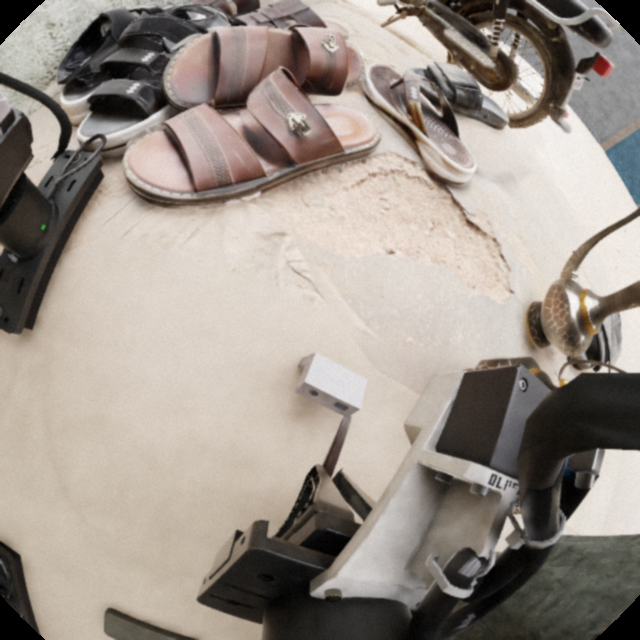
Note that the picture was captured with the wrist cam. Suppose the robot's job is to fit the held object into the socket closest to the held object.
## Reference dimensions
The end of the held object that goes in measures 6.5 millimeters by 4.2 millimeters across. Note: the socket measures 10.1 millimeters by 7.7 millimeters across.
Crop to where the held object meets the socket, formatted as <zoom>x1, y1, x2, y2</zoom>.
<zoom>290, 380, 390, 480</zoom>
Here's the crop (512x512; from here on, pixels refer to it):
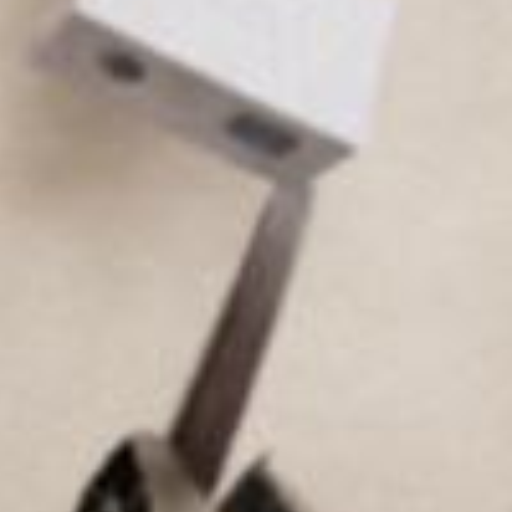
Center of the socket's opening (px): [260, 135]
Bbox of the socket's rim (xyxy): [215, 110, 305, 159]
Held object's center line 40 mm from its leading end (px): [193, 452]
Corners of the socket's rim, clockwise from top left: [215, 129], [241, 110], [305, 140], [277, 159]
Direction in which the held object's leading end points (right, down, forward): [0.37, -0.78, 0.51]
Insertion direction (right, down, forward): [0.27, -0.67, 0.69]
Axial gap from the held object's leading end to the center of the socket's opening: 4.3 mm
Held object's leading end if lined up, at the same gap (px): [252, 161]
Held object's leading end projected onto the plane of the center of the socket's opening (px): [305, 154]

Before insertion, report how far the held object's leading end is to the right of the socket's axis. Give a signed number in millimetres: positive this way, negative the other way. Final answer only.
6.7

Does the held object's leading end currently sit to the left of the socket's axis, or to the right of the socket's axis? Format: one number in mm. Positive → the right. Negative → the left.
6.7

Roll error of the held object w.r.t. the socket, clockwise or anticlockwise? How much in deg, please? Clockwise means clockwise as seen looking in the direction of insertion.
Can't tell exactly from this view: probably between 13 degrees clockwise and 37 degrees anticlockwise. I'd look again from closer, or from another side.

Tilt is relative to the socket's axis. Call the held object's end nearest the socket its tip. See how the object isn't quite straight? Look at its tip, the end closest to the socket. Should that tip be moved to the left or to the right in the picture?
Left

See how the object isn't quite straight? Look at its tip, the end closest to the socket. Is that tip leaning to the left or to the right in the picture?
Right

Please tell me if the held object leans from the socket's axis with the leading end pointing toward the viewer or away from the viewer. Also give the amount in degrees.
Toward, 13 degrees

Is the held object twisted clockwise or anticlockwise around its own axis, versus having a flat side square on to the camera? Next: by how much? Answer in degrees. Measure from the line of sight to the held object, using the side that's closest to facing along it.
Can't tell exactly from this view: somewhere between 58 degrees clockwise and 8 degrees clockwise. I'd look again from closer, or from another side.
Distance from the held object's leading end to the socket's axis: 7.0 mm
